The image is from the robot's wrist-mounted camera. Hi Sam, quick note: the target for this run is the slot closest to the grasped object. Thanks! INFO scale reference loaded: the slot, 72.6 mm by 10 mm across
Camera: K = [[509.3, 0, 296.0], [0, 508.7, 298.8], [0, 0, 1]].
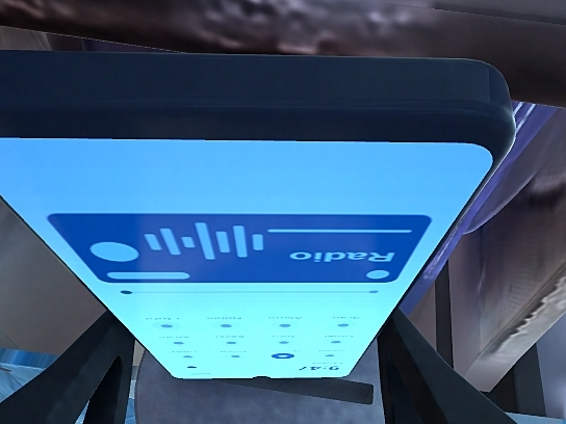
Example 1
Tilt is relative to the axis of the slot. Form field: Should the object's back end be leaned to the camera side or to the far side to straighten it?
The back end should be leaned 12° to the far side.
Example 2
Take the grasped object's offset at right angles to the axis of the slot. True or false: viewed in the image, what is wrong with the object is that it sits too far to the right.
False
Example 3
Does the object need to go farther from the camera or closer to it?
Farther from the camera, by 2.8 mm.
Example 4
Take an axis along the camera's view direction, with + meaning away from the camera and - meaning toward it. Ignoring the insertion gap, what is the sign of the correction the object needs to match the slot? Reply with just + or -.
+
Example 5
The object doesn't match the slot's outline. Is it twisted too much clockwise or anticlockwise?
anticlockwise
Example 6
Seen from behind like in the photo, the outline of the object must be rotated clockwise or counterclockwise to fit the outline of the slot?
clockwise
